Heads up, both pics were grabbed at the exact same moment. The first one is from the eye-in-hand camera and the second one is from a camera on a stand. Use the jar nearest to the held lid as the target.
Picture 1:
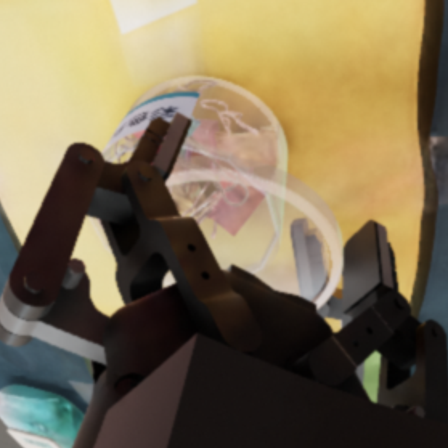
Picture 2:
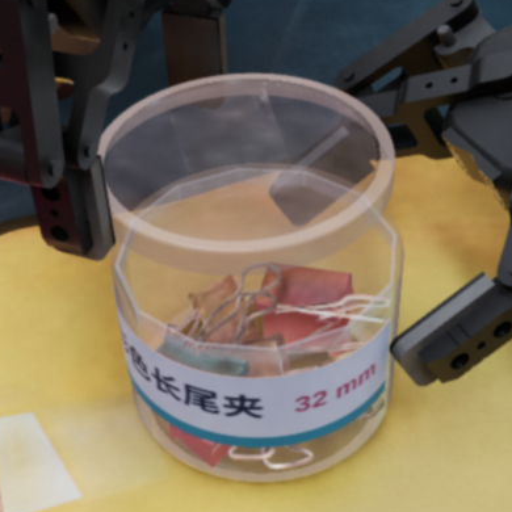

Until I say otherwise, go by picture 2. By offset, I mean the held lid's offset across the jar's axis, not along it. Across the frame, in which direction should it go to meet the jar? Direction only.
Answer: right

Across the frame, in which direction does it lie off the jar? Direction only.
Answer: left

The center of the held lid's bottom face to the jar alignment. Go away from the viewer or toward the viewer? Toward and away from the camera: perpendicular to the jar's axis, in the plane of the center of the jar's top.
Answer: toward
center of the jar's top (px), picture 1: (179, 225)
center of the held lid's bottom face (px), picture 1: (226, 248)
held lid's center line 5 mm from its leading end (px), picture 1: (225, 256)
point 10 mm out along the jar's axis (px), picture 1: (174, 240)
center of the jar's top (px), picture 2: (255, 250)
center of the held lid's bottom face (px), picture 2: (241, 175)
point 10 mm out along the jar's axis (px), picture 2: (254, 226)
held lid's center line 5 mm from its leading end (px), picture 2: (240, 163)
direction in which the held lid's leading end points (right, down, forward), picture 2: [0.09, 0.74, 0.67]
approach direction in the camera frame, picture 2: [0.10, 0.74, 0.66]
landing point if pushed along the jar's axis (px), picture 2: (242, 205)
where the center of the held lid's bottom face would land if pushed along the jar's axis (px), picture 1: (231, 228)
